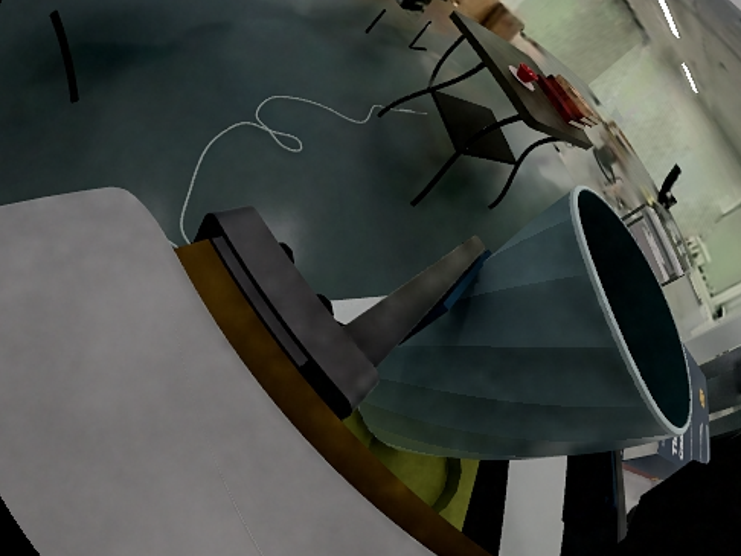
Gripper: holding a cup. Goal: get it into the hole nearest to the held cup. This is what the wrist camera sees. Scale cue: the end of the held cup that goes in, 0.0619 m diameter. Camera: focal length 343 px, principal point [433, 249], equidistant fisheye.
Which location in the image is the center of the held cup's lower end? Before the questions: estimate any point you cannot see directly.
[406, 396]
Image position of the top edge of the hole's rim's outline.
[411, 413]
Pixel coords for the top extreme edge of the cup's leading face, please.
[400, 344]
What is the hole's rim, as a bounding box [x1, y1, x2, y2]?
[364, 414, 461, 521]
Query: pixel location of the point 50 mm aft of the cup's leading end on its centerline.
[474, 375]
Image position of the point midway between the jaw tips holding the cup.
[534, 346]
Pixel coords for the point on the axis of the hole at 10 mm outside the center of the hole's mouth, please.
[427, 469]
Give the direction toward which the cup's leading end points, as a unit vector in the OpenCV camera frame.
[-0.63, 0.48, 0.61]
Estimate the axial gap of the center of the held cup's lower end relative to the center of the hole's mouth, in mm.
13.9 mm
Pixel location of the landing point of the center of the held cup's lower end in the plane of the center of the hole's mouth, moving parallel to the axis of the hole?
[393, 400]
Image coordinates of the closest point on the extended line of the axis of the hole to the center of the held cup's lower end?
[431, 469]
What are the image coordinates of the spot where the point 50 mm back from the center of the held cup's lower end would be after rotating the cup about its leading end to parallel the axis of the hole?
[469, 380]
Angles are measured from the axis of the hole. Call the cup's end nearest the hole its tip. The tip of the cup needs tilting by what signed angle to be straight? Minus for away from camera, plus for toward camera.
-3.6°
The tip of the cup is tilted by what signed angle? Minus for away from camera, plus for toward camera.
+3.6°
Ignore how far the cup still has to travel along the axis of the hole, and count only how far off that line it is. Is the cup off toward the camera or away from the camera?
toward the camera
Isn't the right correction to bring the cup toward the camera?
No
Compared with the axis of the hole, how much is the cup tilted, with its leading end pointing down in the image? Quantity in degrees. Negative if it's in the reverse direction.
2.5
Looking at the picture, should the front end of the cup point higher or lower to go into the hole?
higher
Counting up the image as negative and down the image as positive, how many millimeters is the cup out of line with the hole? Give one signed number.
-40.4 mm
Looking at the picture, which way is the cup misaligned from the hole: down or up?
Up
